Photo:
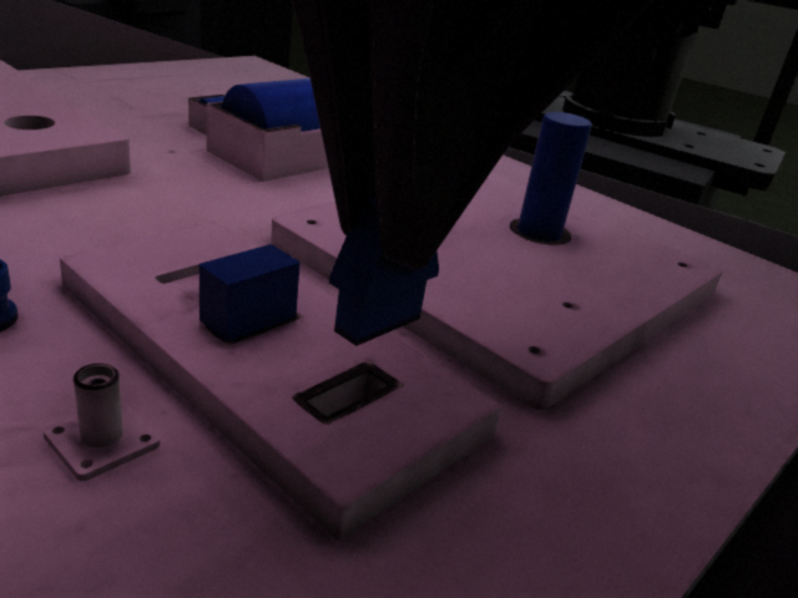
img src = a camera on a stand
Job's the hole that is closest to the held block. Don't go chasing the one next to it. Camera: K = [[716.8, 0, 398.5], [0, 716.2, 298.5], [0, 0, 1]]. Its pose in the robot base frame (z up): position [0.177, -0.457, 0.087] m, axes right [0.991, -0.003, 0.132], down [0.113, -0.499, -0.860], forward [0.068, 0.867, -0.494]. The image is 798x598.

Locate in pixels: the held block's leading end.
(378, 324)

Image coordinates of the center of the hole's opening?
(348, 391)

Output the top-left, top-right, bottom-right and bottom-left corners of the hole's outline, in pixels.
(304, 399), (368, 368), (390, 384), (326, 416)

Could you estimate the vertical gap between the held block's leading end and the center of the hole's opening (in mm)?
22.1 mm

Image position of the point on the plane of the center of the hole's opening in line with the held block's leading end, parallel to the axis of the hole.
(366, 410)

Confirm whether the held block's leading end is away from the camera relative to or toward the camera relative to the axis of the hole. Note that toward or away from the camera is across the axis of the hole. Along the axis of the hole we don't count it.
toward

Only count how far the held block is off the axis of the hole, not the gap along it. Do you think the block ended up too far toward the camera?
Yes

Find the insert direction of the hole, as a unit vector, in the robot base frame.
[0.00, 0.00, -1.00]

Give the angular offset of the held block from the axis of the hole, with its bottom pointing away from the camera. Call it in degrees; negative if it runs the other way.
-1

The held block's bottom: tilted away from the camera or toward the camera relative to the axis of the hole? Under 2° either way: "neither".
neither

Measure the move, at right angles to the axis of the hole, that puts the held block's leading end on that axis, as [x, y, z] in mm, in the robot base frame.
[-4.2, 6.0, 0.0]

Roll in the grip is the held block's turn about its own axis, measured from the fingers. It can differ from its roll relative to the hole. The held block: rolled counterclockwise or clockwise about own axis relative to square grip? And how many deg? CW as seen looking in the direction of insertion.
0°

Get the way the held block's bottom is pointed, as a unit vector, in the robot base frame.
[-0.01, -0.02, -1.00]

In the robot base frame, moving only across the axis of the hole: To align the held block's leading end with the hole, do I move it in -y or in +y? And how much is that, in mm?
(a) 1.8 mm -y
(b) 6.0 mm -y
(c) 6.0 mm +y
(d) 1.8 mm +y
c

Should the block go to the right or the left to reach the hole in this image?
The left
